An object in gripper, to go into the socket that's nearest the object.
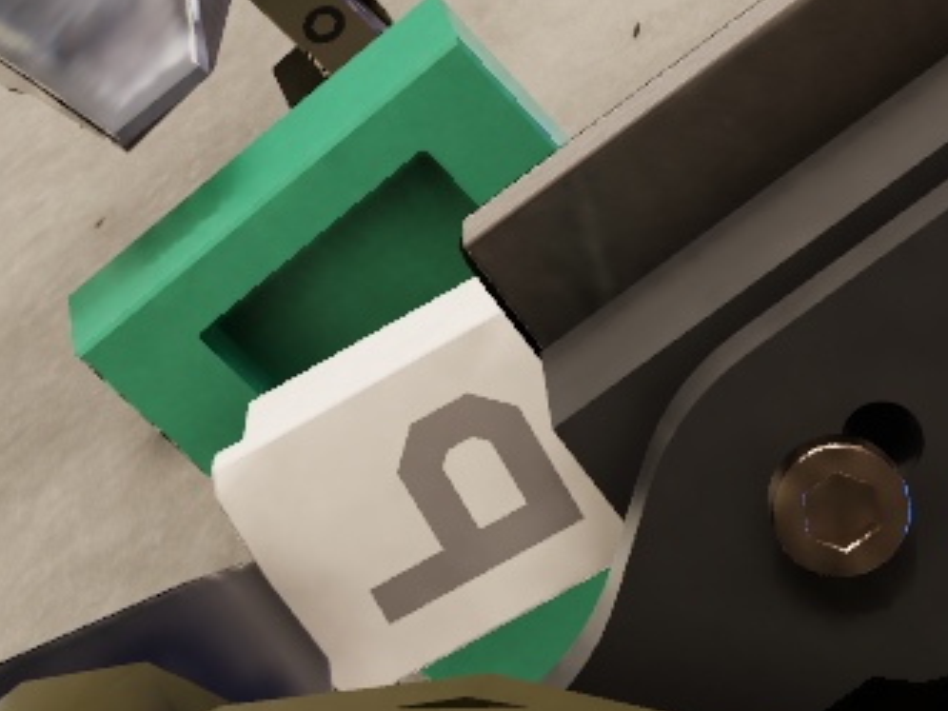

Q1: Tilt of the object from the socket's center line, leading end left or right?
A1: right
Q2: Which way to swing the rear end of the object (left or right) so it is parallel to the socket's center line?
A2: right
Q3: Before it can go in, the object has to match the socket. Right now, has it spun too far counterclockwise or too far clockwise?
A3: clockwise
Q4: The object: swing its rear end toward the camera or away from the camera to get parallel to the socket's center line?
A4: away
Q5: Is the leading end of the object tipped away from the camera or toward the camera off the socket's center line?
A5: away
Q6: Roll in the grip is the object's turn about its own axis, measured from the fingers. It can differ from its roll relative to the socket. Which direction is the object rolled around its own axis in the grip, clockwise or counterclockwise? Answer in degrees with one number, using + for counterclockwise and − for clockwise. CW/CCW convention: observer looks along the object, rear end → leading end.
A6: -7
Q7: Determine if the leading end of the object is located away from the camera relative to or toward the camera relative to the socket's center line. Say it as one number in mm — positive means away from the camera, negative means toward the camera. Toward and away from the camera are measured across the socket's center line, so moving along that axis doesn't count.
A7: -4
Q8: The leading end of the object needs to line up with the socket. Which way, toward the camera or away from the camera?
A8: away
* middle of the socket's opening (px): [398, 331]
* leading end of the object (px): [440, 448]
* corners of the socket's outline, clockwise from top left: [196, 335], [423, 147], [595, 328], [375, 505]
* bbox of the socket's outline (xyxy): [196, 147, 595, 505]
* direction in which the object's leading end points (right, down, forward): [0.01, -0.15, 0.99]
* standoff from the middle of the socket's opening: 24 mm
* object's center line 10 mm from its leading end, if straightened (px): [465, 520]
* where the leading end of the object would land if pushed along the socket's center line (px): [387, 299]
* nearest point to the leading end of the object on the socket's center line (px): [452, 483]
